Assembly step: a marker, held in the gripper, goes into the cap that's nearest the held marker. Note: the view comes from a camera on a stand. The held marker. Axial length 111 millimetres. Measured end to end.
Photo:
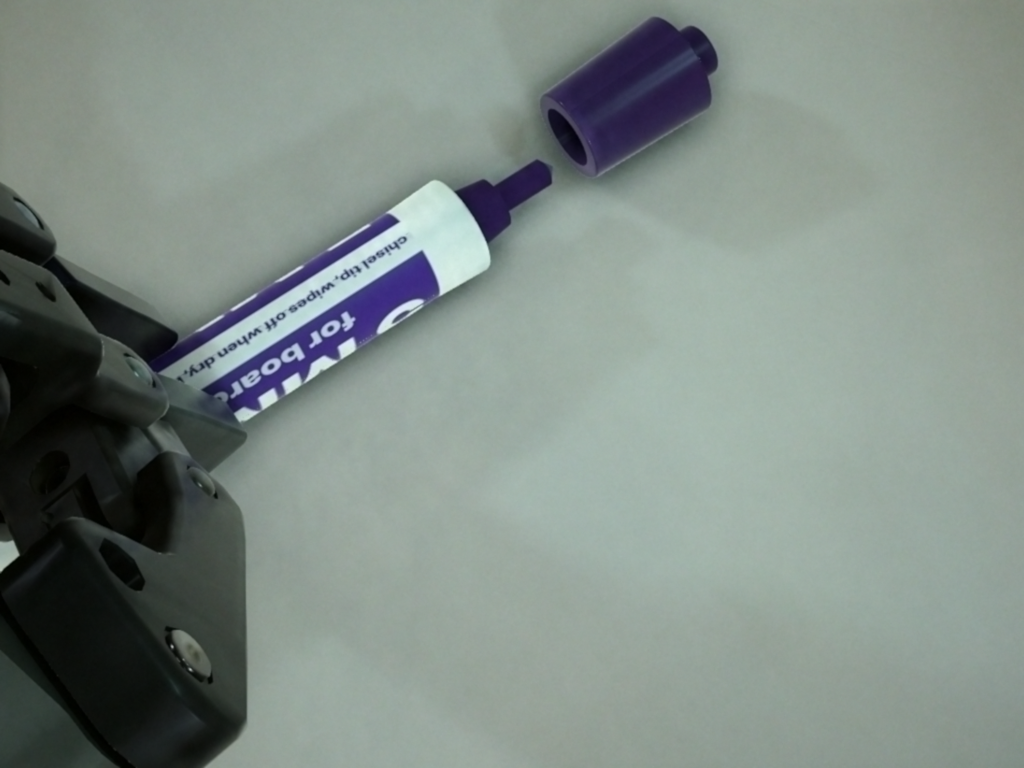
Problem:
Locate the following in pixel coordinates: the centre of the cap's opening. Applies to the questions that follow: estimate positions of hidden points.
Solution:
[567, 137]
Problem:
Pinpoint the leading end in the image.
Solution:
[552, 166]
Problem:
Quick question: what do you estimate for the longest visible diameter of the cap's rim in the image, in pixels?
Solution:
67 px
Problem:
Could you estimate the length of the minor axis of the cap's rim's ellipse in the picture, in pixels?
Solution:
20 px
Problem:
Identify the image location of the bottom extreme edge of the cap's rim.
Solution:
[585, 165]
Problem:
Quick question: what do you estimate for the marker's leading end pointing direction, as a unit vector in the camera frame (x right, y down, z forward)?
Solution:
[0.80, -0.54, 0.25]
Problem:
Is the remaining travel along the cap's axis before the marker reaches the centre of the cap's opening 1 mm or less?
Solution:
no
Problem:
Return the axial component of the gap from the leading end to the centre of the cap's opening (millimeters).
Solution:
4.9 mm
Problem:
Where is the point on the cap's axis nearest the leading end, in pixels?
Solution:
[544, 152]
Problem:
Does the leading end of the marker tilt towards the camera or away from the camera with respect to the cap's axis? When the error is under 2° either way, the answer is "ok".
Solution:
away
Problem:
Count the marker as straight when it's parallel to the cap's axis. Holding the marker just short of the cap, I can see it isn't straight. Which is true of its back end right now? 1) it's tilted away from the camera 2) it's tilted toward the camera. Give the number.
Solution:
2
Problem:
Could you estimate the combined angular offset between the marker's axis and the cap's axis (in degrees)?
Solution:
4°
